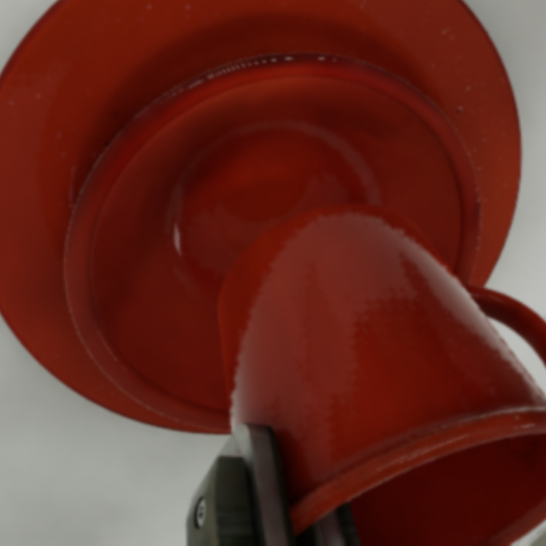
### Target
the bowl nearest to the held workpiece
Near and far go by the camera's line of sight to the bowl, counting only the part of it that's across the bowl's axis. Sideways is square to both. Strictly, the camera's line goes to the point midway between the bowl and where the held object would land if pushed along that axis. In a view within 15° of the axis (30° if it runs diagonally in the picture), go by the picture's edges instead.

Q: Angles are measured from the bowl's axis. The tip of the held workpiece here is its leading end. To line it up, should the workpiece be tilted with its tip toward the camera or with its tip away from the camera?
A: Tilt it 13° with its tip away from the camera.
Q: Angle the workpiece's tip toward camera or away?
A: away
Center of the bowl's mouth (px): [298, 269]
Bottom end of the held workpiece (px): [326, 287]
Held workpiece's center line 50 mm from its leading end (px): [378, 413]
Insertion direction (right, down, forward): [-0.28, -0.36, 0.89]
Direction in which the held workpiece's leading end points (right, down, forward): [-0.28, -0.57, 0.77]
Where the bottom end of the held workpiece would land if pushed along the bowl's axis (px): [314, 263]
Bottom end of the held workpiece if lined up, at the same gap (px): [310, 293]
